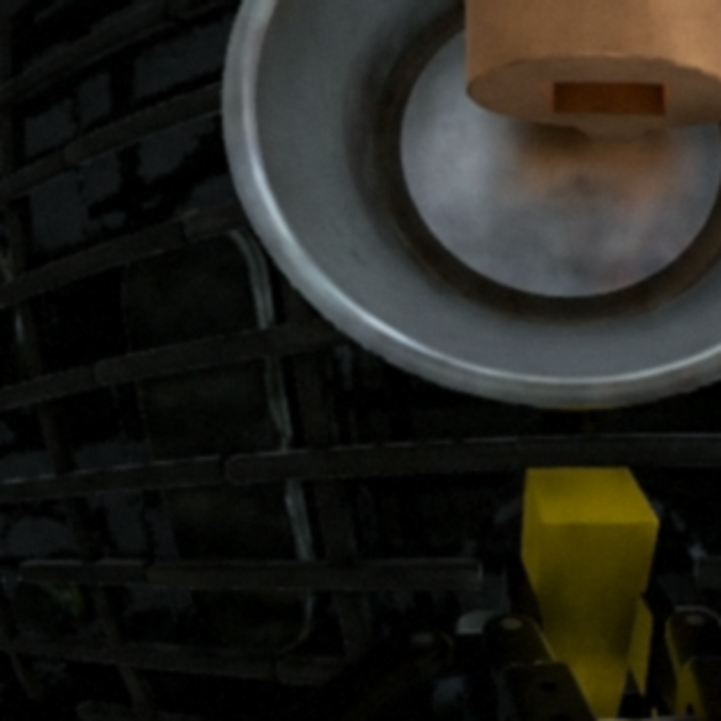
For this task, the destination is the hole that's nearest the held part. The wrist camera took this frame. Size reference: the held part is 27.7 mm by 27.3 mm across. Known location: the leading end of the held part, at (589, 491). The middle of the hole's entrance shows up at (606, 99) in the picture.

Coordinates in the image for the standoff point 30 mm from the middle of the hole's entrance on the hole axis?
(607, 211)

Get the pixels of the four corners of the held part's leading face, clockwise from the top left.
(525, 466), (628, 466), (660, 520), (541, 523)

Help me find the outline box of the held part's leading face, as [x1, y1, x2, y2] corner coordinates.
[525, 466, 660, 523]

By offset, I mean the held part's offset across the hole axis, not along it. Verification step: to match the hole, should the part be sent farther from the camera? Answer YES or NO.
YES

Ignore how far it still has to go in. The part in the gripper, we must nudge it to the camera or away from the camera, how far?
Away from the camera, 20.6 mm.

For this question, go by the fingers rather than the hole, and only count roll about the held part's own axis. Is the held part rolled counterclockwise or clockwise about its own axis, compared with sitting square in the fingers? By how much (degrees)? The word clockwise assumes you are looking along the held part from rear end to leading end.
3° clockwise

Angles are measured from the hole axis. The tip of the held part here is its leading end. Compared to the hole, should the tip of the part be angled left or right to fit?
Left.

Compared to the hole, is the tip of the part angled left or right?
Right.

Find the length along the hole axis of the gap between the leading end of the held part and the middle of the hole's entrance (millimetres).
96.8

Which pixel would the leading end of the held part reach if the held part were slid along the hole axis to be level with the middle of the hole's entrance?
(598, 74)

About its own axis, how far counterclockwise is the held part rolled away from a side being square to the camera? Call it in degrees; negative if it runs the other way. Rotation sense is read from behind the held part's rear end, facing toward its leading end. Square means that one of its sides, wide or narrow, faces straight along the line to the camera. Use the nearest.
-16

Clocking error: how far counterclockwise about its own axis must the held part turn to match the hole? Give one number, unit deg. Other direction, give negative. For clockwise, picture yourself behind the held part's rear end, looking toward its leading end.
+18

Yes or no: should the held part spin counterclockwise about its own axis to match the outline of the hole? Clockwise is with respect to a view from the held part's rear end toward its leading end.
yes

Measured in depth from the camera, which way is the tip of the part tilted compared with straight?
Toward the camera

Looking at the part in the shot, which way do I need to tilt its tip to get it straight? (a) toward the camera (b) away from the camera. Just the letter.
b

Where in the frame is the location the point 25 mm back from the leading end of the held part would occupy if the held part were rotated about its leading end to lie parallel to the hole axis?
(581, 584)

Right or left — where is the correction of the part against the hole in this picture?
Right

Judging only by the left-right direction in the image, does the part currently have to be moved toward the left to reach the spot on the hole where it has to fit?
No

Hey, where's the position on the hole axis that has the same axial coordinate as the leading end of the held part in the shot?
(597, 466)
